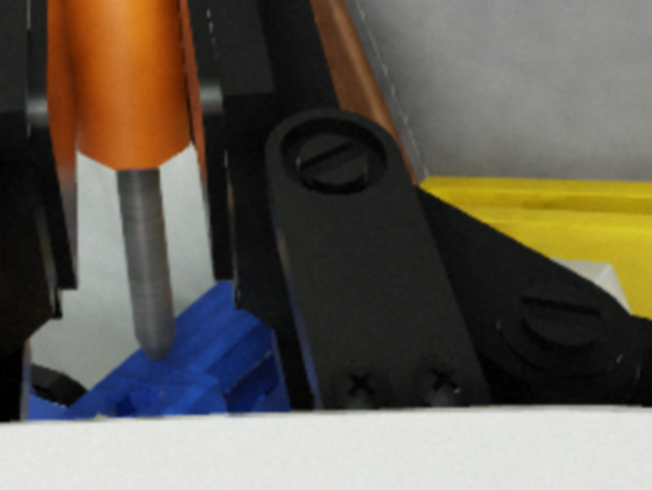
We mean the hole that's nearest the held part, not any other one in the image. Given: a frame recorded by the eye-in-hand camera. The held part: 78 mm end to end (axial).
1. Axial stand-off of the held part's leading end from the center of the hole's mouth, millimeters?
3 mm

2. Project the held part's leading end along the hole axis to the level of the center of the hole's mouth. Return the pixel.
[165, 373]

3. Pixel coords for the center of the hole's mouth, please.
[133, 396]

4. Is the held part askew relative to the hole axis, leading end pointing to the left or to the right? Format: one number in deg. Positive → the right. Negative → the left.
-13

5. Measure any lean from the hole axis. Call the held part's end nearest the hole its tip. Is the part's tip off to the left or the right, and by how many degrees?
The left, 13°

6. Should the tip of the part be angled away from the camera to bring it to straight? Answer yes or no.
no

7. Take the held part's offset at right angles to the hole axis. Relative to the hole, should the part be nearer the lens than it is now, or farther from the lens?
Nearer

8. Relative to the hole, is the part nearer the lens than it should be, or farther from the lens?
Farther

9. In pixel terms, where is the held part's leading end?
[157, 355]

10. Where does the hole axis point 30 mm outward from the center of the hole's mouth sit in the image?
[54, 205]

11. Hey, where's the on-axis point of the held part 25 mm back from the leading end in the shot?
[141, 207]
